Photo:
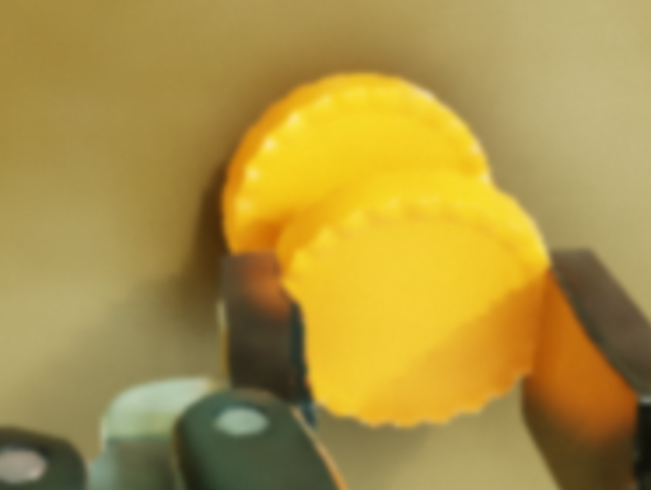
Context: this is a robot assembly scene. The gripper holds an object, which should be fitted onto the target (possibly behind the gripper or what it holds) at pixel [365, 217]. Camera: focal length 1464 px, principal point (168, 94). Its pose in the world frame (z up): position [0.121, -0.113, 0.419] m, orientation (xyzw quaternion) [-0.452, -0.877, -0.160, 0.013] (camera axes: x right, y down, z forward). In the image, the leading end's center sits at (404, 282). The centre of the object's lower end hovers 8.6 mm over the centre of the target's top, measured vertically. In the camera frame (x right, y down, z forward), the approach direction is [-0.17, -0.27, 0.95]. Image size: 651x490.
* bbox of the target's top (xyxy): [236, 87, 495, 341]
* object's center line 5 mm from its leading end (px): (410, 310)
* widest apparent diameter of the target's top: 271 px
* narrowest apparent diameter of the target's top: 242 px
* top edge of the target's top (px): (370, 86)
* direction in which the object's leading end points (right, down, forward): [-0.01, -0.51, 0.86]
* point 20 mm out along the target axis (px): (421, 284)
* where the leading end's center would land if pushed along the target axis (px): (381, 254)
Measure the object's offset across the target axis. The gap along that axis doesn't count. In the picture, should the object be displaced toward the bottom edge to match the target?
No
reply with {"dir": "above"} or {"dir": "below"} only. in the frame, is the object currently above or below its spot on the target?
{"dir": "below"}
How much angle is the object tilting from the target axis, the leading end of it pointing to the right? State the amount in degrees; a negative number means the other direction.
+8.7
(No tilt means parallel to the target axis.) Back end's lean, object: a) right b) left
b
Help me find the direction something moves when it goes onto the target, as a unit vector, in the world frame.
[0.00, 0.00, -1.00]
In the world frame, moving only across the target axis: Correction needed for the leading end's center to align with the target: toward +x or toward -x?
-x
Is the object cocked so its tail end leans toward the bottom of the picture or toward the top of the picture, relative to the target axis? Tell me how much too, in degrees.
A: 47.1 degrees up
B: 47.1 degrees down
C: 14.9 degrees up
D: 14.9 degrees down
D
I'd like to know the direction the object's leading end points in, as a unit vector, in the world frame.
[-0.30, -0.03, -0.95]
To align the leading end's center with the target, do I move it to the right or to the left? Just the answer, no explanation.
left
